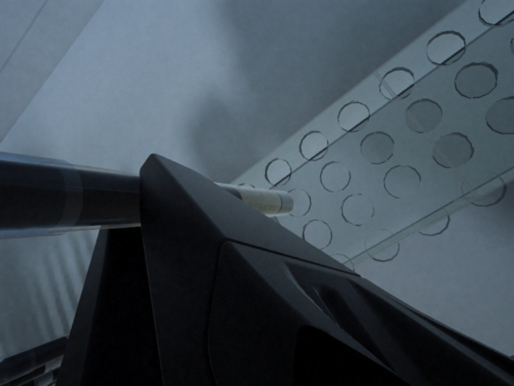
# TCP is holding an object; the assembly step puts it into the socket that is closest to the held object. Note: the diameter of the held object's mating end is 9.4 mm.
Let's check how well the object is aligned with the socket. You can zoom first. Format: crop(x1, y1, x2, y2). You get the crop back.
crop(240, 150, 340, 250)
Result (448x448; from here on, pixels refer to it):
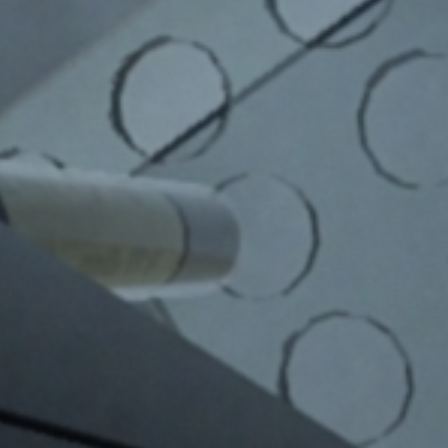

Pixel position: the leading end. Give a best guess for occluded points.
(194, 240)

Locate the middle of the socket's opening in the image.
(252, 236)

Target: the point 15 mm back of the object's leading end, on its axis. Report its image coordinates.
(124, 238)

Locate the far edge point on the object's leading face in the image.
(143, 239)

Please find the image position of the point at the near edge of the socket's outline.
(314, 236)

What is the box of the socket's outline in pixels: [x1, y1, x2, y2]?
[193, 173, 313, 299]

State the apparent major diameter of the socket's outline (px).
127

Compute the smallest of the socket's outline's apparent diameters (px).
119

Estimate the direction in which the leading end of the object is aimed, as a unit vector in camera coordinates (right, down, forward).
[0.44, 0.04, 0.90]

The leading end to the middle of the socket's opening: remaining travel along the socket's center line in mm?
11 mm

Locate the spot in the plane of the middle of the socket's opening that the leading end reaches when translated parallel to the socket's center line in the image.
(235, 240)

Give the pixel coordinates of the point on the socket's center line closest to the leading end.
(212, 236)

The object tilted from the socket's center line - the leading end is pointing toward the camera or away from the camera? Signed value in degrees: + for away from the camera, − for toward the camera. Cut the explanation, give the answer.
0

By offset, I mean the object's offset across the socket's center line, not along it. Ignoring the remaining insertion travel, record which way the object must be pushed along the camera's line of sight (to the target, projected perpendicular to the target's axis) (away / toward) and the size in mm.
Toward, 2 mm

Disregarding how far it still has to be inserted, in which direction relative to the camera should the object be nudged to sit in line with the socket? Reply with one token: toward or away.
toward
